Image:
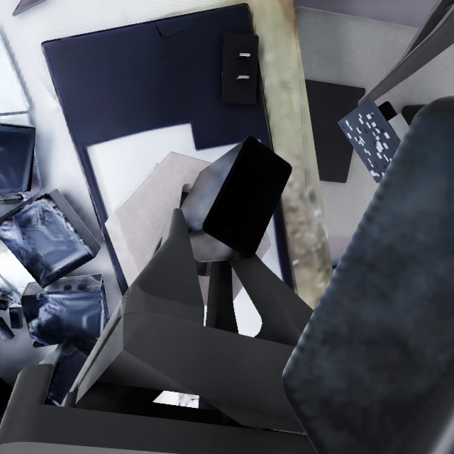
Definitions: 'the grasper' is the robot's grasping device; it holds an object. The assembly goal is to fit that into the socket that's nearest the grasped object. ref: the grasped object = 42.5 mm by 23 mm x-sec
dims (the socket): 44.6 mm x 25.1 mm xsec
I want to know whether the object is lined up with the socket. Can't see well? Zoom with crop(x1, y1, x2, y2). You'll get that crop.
crop(100, 60, 340, 300)
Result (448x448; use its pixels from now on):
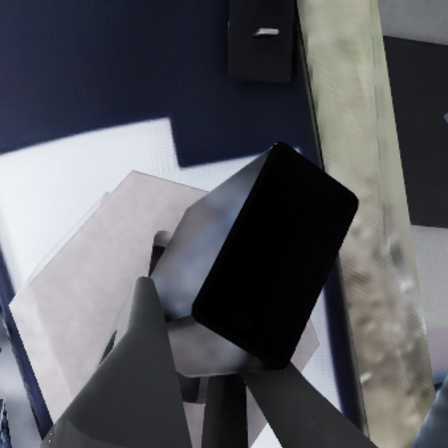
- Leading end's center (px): (190, 290)
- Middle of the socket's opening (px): (187, 317)
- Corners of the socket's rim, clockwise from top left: (155, 227), (239, 249), (219, 407), (129, 394)
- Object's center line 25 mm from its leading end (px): (228, 274)
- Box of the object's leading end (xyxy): [116, 202, 256, 380]
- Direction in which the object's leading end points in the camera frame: [-0.42, 0.12, 0.90]
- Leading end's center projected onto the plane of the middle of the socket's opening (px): (188, 291)
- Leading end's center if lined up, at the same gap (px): (189, 317)

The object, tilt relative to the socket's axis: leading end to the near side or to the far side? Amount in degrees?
0°

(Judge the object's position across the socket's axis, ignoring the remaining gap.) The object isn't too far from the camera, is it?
Yes, it is.

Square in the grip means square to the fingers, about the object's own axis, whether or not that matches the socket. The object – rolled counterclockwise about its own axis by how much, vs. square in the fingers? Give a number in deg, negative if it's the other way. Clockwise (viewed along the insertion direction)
-12

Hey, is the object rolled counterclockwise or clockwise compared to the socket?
Clockwise

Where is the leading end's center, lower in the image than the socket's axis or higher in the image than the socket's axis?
Higher
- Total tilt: 0°
